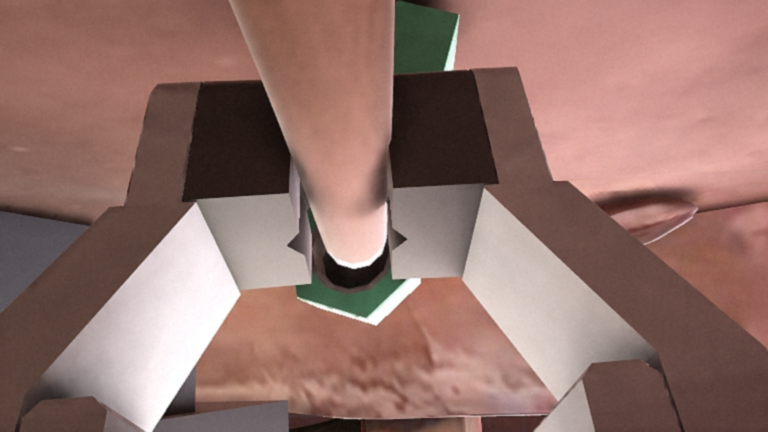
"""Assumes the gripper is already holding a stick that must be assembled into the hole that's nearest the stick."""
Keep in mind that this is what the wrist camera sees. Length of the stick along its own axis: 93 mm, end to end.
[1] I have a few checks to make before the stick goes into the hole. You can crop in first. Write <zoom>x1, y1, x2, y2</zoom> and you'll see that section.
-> <zoom>250, 140, 480, 370</zoom>
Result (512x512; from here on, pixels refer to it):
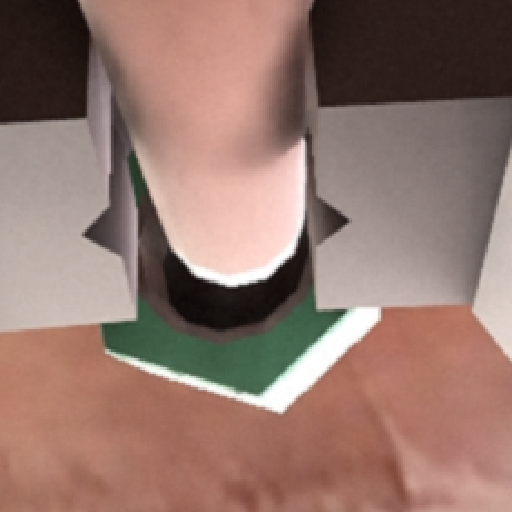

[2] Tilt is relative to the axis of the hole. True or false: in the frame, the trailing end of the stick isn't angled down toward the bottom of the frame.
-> False

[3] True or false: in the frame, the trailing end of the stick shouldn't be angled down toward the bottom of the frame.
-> True

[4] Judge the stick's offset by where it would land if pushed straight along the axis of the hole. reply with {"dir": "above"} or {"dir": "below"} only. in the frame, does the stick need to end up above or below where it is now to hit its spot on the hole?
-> {"dir": "above"}

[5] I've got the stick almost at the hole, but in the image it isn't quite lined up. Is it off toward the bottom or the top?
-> bottom

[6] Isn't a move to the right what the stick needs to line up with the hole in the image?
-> No

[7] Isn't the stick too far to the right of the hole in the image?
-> Yes

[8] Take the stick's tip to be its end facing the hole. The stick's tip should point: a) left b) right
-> b

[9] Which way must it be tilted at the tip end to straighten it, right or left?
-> right

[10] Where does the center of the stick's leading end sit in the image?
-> (234, 214)

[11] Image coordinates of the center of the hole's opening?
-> (224, 240)

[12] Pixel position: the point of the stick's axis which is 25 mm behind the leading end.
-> (223, 171)

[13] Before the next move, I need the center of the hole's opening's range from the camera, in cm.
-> 12.5 cm

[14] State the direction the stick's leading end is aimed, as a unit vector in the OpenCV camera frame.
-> [-0.02, 0.15, 0.99]

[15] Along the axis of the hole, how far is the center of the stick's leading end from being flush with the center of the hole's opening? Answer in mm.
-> Can't tell exactly from nearly end-on: roughly 11 to 25 mm. A look from the side would help.

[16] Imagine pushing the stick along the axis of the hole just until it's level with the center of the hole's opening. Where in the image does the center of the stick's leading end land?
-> (256, 251)

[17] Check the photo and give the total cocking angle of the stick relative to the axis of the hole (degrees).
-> 7 degrees
